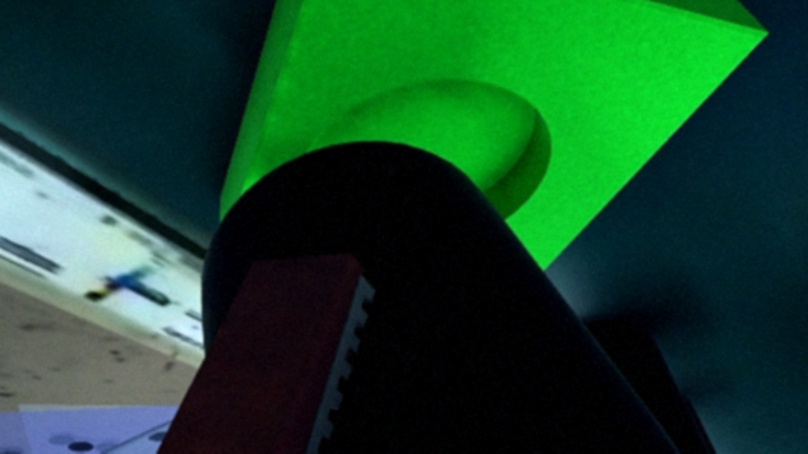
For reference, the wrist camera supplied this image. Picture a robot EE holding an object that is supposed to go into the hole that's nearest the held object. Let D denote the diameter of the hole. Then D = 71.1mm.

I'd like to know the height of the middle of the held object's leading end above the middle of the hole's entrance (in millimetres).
30 mm
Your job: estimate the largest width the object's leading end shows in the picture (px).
283 px
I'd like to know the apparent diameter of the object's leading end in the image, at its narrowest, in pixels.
211 px
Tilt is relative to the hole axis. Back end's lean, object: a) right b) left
a
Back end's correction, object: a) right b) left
b
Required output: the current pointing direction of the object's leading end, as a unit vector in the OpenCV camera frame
[-0.23, -0.53, 0.81]
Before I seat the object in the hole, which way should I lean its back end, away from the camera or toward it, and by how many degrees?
Away from the camera, by 13 degrees.
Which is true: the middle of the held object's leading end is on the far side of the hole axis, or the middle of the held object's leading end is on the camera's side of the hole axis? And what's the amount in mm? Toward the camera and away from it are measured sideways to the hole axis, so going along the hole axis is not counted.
Camera's side, 11 mm
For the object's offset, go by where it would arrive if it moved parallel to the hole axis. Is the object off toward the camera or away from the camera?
toward the camera
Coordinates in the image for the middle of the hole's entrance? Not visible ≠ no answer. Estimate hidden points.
x=424, y=178
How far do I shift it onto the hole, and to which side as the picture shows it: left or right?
24 mm to the right
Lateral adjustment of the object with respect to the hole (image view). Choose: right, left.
Right
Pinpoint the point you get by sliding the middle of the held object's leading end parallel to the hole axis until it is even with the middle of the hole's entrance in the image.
x=335, y=170
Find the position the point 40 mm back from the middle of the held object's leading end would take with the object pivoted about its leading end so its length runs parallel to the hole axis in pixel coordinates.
x=372, y=427
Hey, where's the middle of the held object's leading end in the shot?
x=348, y=260
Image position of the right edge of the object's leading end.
x=479, y=218
